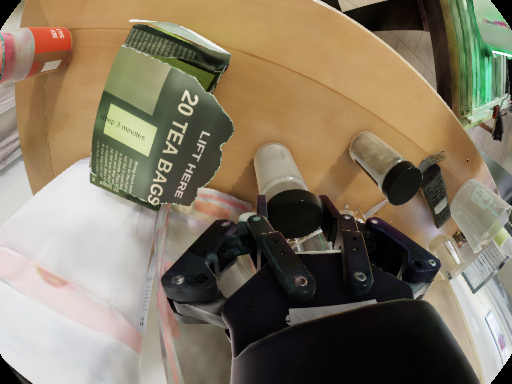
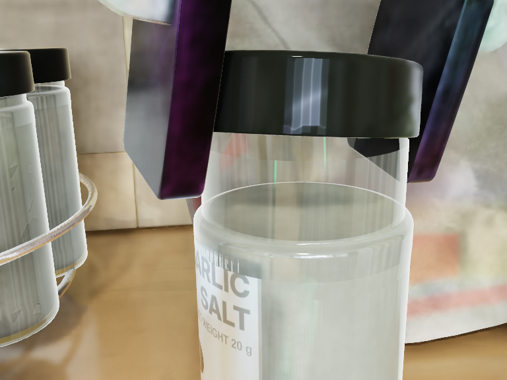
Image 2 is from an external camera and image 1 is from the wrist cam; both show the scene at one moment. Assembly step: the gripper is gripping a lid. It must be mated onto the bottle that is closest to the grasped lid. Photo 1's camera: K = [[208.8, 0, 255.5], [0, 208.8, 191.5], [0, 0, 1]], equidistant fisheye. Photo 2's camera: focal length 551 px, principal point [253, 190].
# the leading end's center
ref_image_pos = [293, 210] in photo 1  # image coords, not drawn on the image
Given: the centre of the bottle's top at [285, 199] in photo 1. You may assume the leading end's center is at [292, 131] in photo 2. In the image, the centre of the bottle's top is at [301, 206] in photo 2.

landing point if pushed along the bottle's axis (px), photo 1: [289, 198]
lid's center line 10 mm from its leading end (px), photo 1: [294, 219]
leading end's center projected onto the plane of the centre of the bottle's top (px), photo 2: [292, 210]

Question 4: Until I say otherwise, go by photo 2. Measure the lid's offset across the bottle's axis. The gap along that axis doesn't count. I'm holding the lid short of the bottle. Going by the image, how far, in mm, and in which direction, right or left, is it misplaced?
2 mm, left

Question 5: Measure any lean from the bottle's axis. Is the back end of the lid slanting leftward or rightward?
It slants rightward.

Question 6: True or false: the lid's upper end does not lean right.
false
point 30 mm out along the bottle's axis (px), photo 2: [303, 51]

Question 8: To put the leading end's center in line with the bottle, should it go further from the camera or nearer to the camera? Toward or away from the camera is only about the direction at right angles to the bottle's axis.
further
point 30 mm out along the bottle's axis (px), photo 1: [293, 224]

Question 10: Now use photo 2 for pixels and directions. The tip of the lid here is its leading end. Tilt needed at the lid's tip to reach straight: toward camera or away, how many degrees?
Away, 8°

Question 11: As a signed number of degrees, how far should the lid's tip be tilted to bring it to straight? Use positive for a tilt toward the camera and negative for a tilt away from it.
-8°
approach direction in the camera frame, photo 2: [0.02, 0.96, 0.28]
